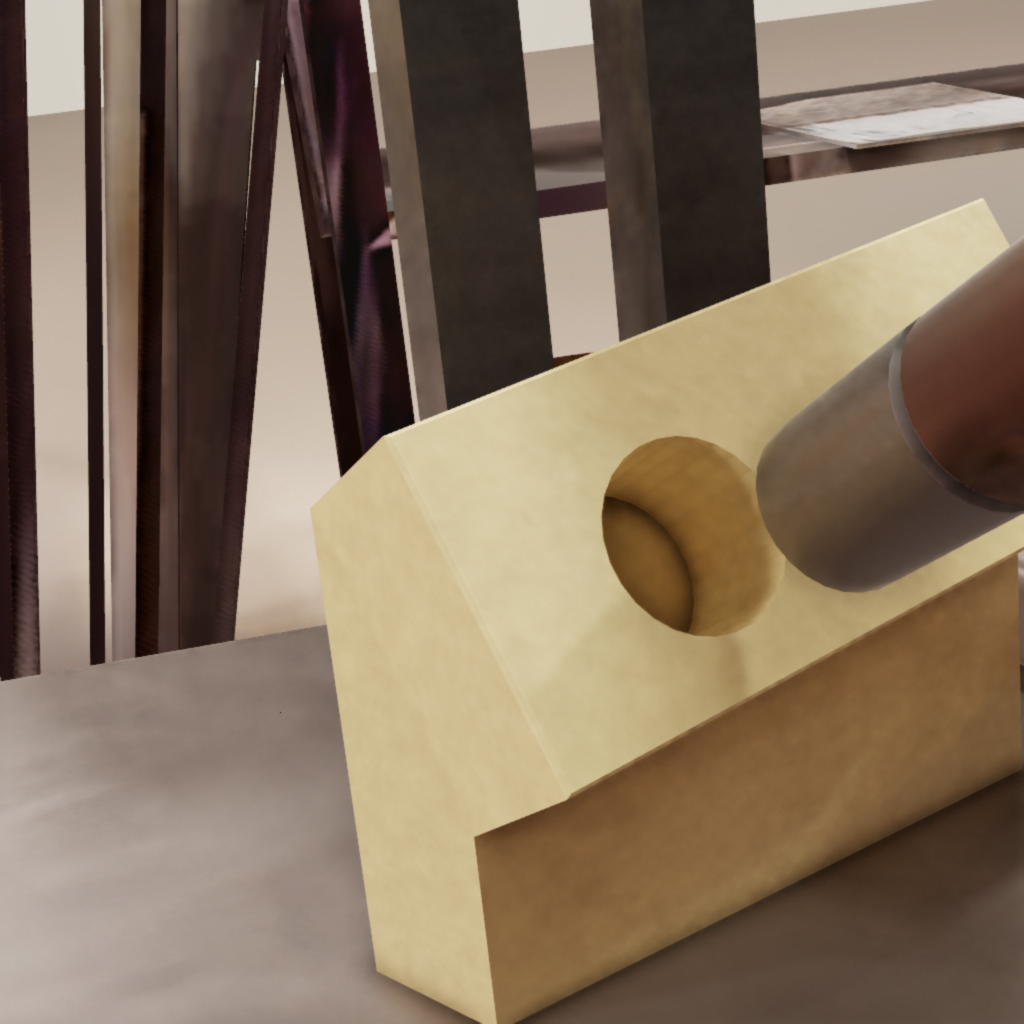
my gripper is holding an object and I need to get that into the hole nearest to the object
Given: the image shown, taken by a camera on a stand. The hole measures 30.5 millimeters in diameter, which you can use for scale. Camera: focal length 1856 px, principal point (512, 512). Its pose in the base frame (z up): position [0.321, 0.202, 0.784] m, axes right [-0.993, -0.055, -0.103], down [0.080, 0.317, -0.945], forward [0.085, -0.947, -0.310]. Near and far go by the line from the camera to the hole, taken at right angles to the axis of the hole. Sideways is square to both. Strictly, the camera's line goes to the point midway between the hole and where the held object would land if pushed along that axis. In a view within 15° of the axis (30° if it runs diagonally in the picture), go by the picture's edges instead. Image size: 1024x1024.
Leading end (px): (832, 506)
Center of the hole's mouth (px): (695, 534)
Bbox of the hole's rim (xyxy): [602, 436, 785, 636]
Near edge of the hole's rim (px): (618, 579)
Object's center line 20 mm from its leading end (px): (915, 452)
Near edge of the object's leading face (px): (767, 544)
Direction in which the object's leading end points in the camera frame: [-0.39, 0.35, 0.85]
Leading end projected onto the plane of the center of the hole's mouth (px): (765, 544)
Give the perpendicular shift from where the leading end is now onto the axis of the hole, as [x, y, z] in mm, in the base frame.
[10.2, 4.4, 3.9]
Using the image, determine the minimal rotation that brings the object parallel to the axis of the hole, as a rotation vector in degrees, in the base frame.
[-2, -1, 0]
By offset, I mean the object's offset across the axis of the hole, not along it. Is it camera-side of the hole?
No.
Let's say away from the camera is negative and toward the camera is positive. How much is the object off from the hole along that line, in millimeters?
-10 mm
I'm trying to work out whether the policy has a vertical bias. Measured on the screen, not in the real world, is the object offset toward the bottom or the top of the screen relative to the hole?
Bottom
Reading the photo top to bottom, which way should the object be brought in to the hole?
Toward the top
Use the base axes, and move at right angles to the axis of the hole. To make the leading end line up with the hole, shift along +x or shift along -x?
+x
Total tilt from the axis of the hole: 2.8°
